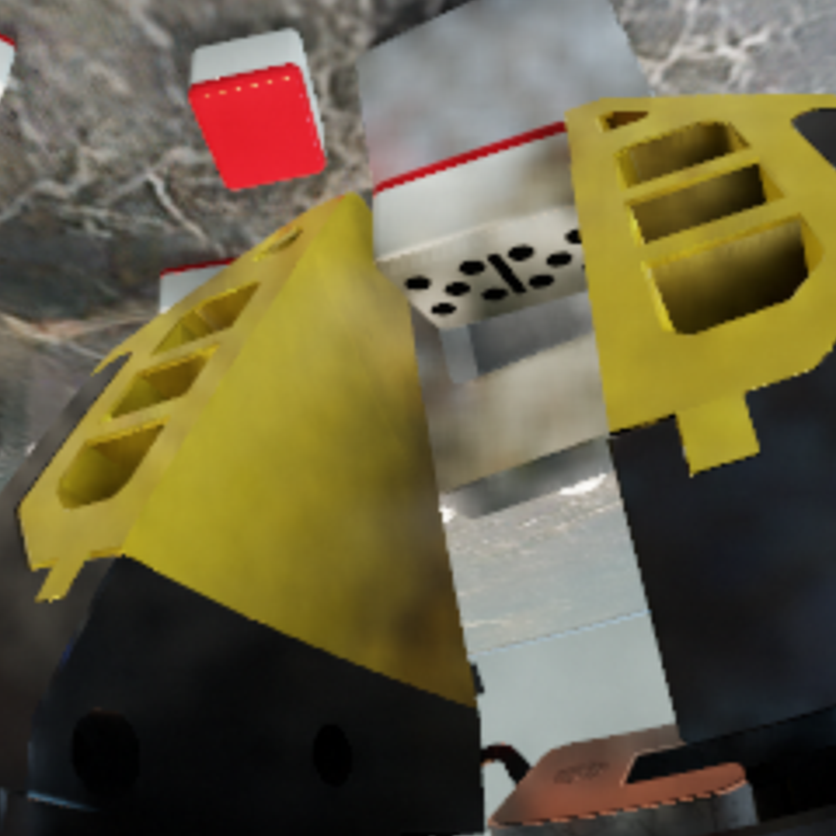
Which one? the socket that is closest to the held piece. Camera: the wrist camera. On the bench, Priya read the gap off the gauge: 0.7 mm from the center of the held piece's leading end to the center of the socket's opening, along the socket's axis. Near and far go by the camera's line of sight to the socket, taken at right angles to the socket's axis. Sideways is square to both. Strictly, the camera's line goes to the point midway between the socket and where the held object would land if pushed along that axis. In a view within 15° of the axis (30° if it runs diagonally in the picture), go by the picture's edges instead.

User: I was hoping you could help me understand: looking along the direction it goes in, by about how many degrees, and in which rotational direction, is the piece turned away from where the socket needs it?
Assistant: 7° clockwise
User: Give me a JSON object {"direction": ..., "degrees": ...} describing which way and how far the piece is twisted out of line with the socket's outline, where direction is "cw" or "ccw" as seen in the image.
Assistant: {"direction": "cw", "degrees": 7}
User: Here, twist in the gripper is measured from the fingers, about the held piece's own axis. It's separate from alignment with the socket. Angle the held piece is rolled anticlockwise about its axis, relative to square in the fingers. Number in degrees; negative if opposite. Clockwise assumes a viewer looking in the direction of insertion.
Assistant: -2
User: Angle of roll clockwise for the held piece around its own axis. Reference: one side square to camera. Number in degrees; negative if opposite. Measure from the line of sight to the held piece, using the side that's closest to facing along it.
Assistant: 23
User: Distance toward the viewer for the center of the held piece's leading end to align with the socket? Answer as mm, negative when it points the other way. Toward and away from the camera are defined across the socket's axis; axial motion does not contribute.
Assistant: 3.9
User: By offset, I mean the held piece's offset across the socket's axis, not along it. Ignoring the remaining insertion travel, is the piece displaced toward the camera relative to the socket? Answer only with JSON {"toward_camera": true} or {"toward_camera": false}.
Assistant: {"toward_camera": false}
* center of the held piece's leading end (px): [529, 269]
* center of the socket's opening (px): [544, 290]
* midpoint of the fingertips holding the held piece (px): [476, 183]
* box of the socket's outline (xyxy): [429, 196, 673, 387]
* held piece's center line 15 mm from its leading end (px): [490, 216]
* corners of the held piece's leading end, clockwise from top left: [436, 258], [616, 204], [633, 282], [442, 335]
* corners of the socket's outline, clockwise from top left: [429, 283], [634, 196], [673, 299], [451, 387]
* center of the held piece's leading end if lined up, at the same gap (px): [542, 288]
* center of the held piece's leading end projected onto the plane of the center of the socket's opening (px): [530, 271]
